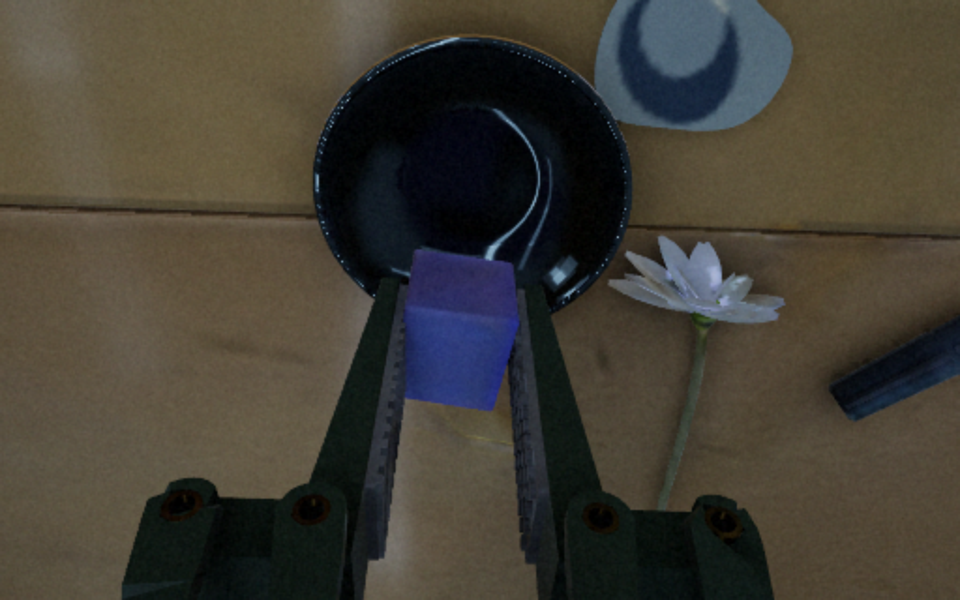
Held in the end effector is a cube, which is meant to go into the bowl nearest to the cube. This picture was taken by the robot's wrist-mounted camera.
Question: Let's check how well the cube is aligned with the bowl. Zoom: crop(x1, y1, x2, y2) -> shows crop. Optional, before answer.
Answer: crop(210, 0, 780, 570)
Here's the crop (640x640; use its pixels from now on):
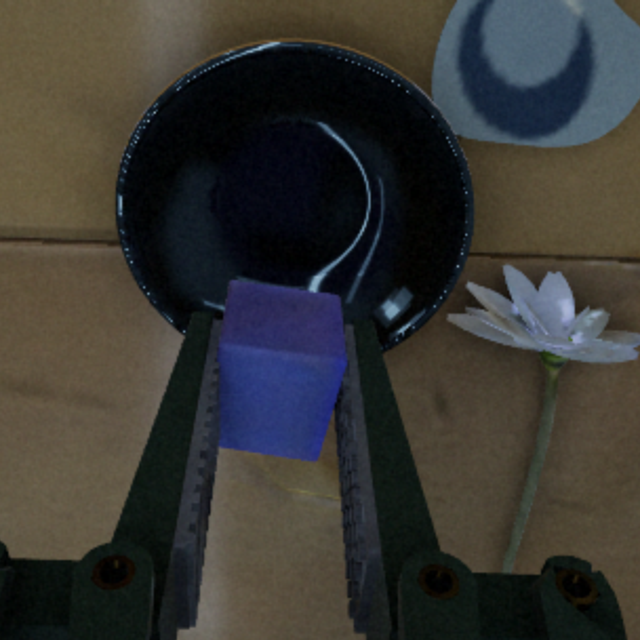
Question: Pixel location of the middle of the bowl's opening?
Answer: (296, 230)
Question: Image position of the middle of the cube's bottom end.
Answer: (274, 334)
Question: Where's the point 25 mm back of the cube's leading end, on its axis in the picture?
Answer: (272, 393)
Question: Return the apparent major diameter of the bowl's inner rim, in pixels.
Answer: 339 px
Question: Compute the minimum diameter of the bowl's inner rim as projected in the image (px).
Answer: 309 px
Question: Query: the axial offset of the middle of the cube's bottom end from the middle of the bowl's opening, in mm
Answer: 29.4 mm
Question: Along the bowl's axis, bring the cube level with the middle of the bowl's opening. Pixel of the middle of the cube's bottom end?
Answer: (275, 280)
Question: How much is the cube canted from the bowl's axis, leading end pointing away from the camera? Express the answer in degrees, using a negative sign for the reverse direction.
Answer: 0
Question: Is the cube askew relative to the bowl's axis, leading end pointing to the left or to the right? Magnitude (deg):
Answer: right, 1 deg
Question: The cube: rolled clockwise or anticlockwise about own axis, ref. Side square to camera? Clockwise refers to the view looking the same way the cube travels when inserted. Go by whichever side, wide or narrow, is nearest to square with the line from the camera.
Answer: clockwise
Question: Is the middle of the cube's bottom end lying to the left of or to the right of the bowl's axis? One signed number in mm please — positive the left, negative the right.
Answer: 6.1
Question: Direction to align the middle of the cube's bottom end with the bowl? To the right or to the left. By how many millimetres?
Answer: right, 6.1 mm
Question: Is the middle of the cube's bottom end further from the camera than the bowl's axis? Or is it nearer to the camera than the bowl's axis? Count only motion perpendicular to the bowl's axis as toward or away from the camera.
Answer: further
